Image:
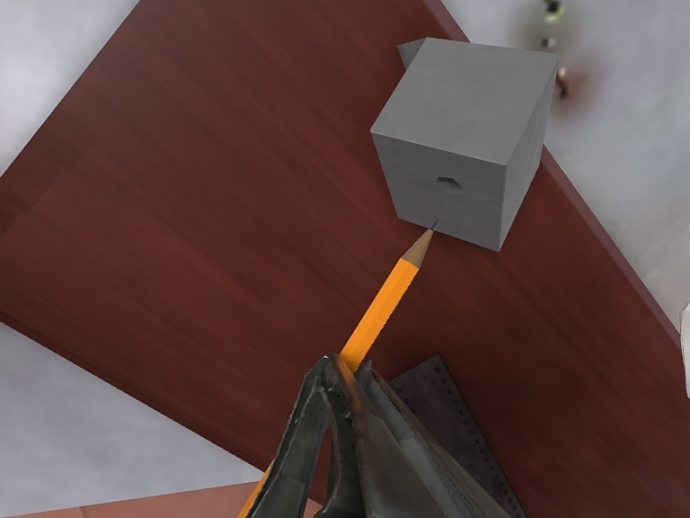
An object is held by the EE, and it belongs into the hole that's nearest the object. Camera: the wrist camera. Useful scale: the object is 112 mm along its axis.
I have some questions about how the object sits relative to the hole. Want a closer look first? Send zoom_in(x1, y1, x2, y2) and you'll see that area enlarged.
zoom_in(360, 160, 510, 310)
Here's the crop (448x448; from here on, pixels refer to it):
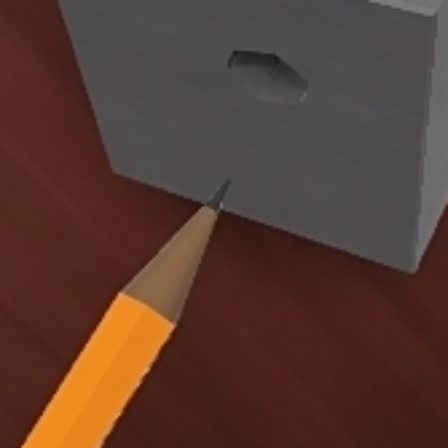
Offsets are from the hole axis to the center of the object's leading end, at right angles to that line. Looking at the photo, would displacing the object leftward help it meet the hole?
Yes
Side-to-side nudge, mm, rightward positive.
-1.6 mm
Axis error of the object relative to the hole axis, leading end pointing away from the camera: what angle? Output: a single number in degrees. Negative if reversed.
-12
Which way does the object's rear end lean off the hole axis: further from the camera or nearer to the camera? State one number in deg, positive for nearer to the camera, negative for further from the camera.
-12
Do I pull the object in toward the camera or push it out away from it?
Pull it in toward the camera, 2.1 mm.
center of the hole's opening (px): (266, 78)
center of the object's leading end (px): (229, 179)
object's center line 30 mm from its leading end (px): (82, 413)
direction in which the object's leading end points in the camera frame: [0.54, -0.84, 0.05]
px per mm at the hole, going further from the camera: 4.8
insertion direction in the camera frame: [0.48, -0.84, 0.27]
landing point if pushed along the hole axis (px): (275, 93)
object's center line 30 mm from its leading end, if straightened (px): (105, 417)
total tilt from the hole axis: 13°
